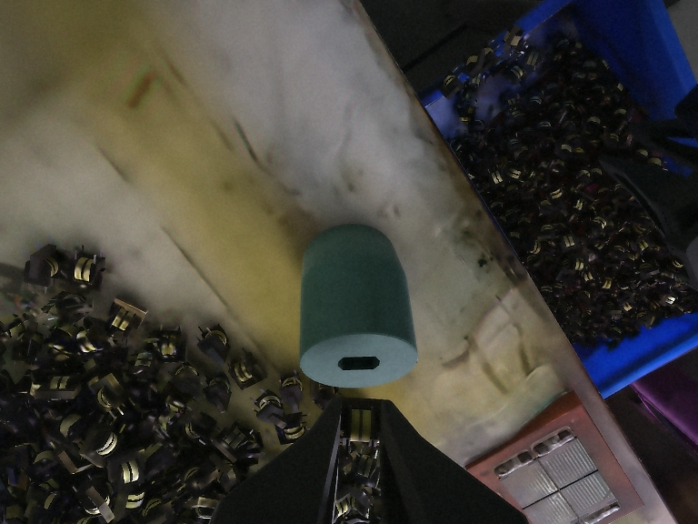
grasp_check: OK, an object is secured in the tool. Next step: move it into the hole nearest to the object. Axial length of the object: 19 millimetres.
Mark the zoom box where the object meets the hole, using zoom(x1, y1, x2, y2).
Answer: zoom(280, 280, 470, 470)
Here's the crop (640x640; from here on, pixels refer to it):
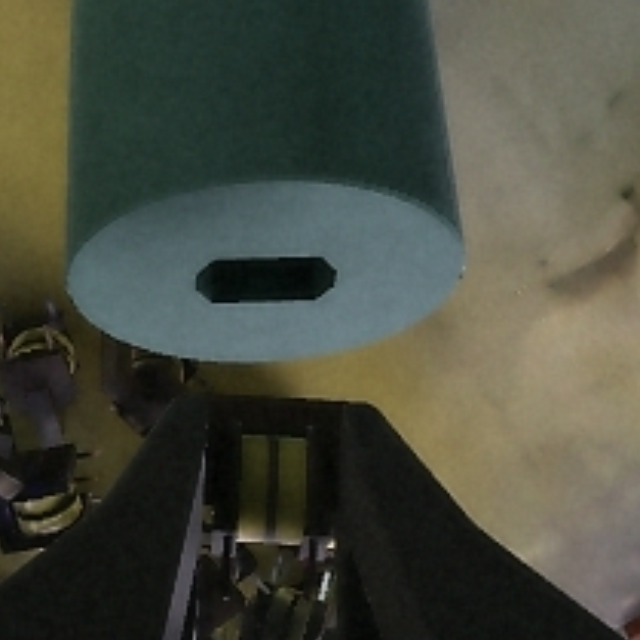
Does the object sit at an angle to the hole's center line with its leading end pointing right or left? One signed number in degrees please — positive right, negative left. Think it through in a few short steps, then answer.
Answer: Leading end at [273, 402]
10 mm back along its center line: [270, 500]
If it were straight, that would be at [279, 498]
The difference has a component of 9.4 px left
At about 10.02 px/mm, that's 9.4 / 10.02 = 0.9 mm
Its rear end leans asin(0.9 / 10) = 5° that way, so its leading end points right
So: 5
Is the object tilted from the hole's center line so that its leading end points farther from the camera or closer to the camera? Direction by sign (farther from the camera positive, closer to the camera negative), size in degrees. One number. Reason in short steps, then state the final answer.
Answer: If it were straight, the object would be seen about 68° from end-on
It's seen about 72° from end-on
Its rear end leans 72 - 68 = 4° farther from the camera, so its leading end points closer to the camera
So: -4
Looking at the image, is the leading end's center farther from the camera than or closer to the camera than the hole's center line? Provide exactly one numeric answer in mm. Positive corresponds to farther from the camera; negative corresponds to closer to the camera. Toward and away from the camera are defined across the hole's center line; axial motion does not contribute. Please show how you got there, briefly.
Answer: Leading end at [273, 402], hole at [265, 280]
Gap along the axis ≈ 16.5 mm
Pushed straight in, it lands at [264, 257]
Its miss has a component of 22.5 px closer to the camera
Scale that way ≈ 4.14 px/mm
Offset = 22.5 / 4.14 = 5.4 mm
So: -5.4
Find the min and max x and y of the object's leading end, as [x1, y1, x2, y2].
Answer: [200, 392, 348, 411]
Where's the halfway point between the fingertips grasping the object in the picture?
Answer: [271, 448]
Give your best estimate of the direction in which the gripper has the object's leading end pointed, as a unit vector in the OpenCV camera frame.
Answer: [0.05, -0.83, 0.56]
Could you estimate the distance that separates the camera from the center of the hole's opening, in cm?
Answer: 18.8 cm
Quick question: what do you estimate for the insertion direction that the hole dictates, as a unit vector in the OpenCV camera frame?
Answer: [-0.04, -0.78, 0.62]
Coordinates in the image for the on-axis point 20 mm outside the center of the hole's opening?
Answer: [276, 455]
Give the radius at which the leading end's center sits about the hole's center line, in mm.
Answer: 5.4 mm
